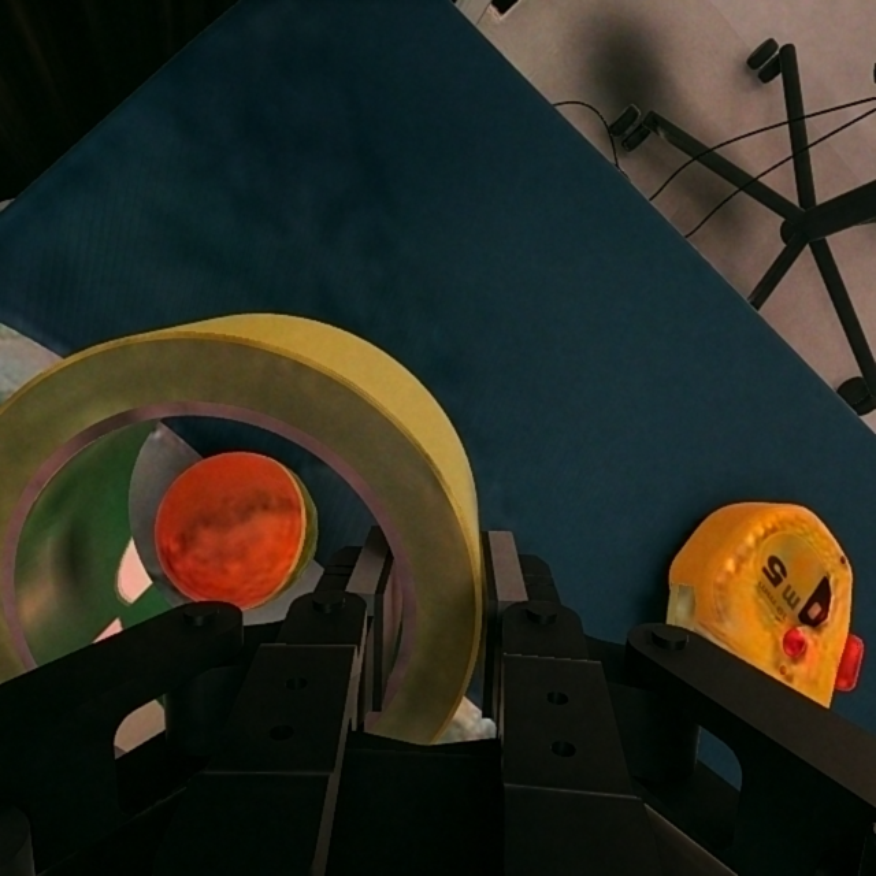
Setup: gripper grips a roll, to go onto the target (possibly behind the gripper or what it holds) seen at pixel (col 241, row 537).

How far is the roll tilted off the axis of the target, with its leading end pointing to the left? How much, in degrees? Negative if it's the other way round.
-19
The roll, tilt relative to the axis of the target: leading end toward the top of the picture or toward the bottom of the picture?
Up
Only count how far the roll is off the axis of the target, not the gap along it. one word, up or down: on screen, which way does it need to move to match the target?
down
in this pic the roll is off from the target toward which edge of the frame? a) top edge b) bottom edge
a
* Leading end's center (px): [273, 520]
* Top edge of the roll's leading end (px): [258, 313]
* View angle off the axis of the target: 6°
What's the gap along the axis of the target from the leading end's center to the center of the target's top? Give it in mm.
Hard to tell when looking along the axis: probably 5 to 28 mm. A look from the side would settle it.
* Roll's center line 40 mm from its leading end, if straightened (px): [291, 533]
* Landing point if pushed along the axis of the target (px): [265, 515]
